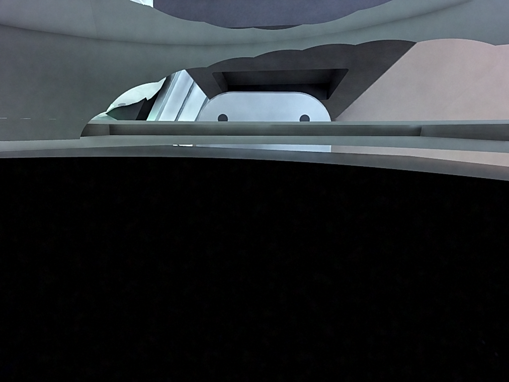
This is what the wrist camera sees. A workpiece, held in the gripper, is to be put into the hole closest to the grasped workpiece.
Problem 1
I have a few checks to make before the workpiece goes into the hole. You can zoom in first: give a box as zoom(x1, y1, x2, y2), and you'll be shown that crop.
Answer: zoom(160, 0, 430, 270)
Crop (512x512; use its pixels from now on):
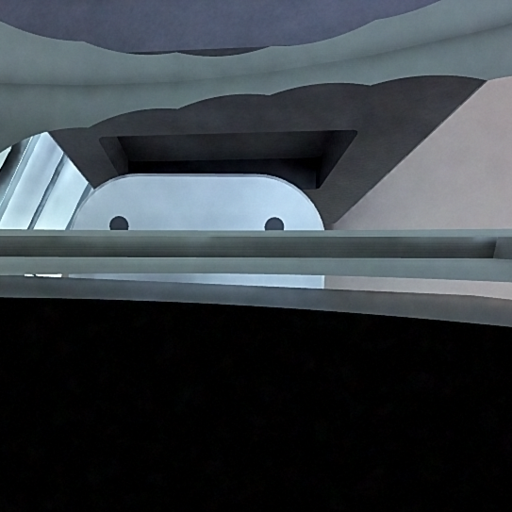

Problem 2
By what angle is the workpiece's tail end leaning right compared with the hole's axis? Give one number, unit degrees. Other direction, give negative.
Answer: 0

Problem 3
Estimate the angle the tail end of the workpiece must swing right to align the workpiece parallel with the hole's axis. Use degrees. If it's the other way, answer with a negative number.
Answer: 0

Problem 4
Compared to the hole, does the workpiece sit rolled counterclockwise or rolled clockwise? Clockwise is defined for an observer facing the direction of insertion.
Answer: clockwise

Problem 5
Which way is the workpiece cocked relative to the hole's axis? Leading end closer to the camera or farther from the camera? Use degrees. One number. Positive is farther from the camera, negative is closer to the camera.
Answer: -4

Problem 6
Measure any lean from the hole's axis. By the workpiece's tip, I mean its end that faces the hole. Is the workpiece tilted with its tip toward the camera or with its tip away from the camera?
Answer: It's tilted 4° with its tip toward the camera.

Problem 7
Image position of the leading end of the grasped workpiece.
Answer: (196, 192)

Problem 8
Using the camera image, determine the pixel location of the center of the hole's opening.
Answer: (223, 166)

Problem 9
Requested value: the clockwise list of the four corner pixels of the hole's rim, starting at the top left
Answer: (96, 136), (360, 129), (318, 189), (128, 192)

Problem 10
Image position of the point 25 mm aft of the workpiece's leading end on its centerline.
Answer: (195, 269)

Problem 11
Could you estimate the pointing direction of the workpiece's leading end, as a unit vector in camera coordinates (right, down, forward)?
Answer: [0.01, -0.99, -0.13]

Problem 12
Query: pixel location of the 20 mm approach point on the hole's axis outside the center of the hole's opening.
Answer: (222, 228)

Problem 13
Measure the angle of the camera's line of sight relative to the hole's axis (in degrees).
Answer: 69 degrees

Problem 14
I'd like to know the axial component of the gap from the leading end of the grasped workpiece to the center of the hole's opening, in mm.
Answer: 7.9 mm

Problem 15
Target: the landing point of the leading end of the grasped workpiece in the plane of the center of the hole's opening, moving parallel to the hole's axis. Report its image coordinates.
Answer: (197, 167)

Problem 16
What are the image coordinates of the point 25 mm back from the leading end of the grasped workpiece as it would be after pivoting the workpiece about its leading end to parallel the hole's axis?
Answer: (195, 268)

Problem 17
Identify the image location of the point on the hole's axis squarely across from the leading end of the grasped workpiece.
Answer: (223, 191)
